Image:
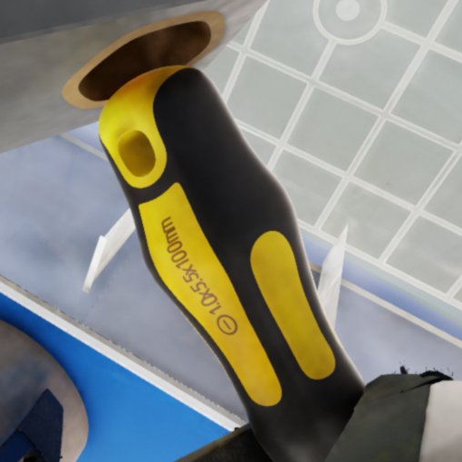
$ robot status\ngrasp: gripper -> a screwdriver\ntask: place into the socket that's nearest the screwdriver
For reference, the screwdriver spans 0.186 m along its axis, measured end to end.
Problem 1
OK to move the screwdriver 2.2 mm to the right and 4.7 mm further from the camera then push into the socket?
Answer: No. That move goes the wrong way. Move the screwdriver 2.2 mm to the right and 4.7 mm nearer to the camera. Then guide it straight in.
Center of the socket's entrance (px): (147, 64)
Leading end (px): (141, 80)
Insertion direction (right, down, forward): [-0.45, -0.87, 0.20]
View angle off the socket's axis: 71°
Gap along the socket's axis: 0.8 mm
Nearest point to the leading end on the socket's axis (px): (149, 67)
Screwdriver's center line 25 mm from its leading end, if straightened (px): (201, 199)
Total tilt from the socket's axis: 0°
